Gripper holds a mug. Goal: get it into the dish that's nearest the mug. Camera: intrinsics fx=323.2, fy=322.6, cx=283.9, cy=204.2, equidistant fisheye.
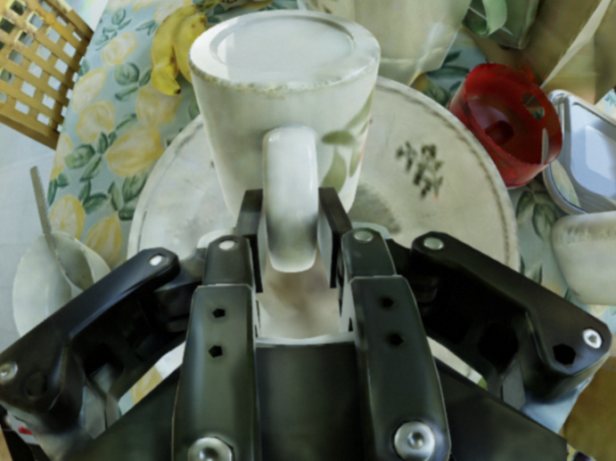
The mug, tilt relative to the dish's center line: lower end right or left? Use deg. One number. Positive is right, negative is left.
-6
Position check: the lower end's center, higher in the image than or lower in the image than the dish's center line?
higher
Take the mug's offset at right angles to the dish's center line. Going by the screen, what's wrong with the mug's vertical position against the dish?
It's high
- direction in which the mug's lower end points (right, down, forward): [0.04, 0.60, 0.80]
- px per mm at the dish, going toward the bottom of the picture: 1.3
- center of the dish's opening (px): [322, 246]
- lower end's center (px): [289, 184]
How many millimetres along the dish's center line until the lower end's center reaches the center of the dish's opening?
Can't tell exactly when looking along the axis: probably 29 to 54 mm. A side view would help.
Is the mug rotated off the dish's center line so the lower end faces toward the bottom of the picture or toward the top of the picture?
down
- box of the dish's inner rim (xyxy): [134, 74, 514, 452]
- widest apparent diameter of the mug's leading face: 131 px
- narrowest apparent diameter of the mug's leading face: 100 px
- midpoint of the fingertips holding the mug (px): [290, 209]
